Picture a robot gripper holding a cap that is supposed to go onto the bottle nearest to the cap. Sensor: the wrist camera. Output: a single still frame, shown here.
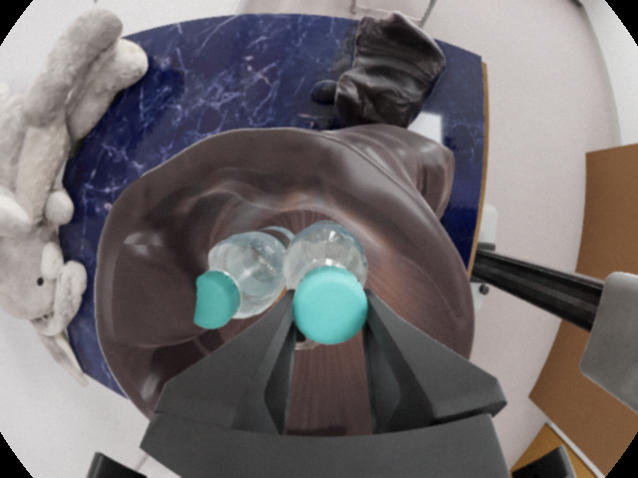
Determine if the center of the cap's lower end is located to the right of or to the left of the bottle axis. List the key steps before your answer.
Leading end at (329, 299), bottle at (324, 287)
Gap along the axis ≈ 26.9 mm
Pushed straight on, it lands at (328, 283)
Its miss has a component of 4.4 px to the right
Scale that way ≈ 1.81 px/mm
Offset = 4.4 / 1.81 = 2.4 mm
Answer: right
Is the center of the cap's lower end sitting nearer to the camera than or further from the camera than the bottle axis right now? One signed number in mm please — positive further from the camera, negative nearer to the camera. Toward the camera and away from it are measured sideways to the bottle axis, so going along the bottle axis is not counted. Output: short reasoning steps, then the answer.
Leading end at (329, 299), bottle at (324, 287)
Gap along the axis ≈ 26.9 mm
Pushed straight on, it lands at (328, 283)
Its miss has a component of 3.3 px nearer to the camera
Scale that way ≈ 1.73 px/mm
Offset = 3.3 / 1.73 = 1.9 mm
Answer: -1.9
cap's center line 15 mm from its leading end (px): (330, 311)
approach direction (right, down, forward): [0.03, -0.10, 1.00]
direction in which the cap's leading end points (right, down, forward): [0.01, -0.08, 1.00]
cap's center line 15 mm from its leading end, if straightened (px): (329, 311)
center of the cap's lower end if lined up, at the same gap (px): (323, 303)
